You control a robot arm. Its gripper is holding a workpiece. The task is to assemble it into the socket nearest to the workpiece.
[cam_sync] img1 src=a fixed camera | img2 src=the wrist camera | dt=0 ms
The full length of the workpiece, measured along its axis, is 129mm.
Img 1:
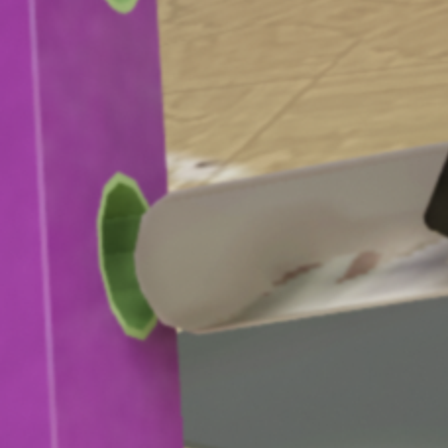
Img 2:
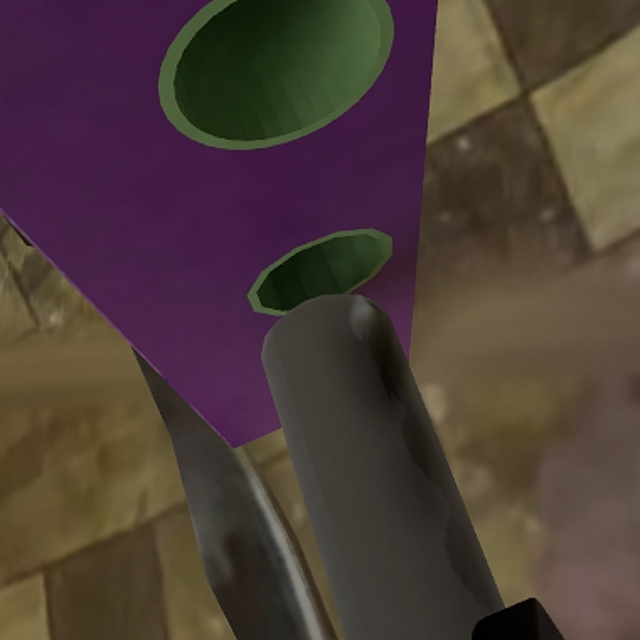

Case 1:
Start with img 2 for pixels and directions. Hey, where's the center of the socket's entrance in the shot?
(322, 274)

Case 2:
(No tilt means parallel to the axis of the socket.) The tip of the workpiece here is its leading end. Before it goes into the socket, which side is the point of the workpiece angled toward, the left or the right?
It's angled toward the right.

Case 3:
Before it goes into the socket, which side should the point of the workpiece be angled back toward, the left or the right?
It should be angled back toward the left.

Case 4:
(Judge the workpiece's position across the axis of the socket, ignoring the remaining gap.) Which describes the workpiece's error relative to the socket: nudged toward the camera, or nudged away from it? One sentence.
It's nudged away from the camera.

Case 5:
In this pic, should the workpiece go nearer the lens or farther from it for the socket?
Nearer

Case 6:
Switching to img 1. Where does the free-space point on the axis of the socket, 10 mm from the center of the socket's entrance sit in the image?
(197, 247)

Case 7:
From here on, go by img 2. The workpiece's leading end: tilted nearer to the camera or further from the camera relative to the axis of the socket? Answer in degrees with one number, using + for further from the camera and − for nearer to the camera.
1

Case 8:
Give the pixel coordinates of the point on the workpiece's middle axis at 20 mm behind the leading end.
(358, 433)

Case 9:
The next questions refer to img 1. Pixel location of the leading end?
(145, 268)

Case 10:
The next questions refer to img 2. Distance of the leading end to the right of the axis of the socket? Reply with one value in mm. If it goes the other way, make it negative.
-3

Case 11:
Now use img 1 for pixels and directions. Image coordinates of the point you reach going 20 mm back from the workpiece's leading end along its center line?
(277, 247)

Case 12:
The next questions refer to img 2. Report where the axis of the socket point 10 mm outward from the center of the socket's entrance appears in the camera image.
(348, 332)

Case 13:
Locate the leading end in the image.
(314, 305)

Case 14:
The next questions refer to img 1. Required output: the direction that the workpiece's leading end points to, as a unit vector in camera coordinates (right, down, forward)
[-0.90, 0.14, 0.41]

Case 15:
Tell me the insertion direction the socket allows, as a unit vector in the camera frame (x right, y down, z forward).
[-0.93, 0.12, 0.35]

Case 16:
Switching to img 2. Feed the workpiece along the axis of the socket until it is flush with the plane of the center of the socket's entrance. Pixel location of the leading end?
(307, 287)

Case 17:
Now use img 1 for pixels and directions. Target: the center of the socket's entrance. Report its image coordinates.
(130, 256)

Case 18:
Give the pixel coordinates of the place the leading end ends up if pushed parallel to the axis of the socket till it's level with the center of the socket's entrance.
(124, 271)

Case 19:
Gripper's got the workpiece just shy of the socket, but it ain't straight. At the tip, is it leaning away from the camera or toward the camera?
Away

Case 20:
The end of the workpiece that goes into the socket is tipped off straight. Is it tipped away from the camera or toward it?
away
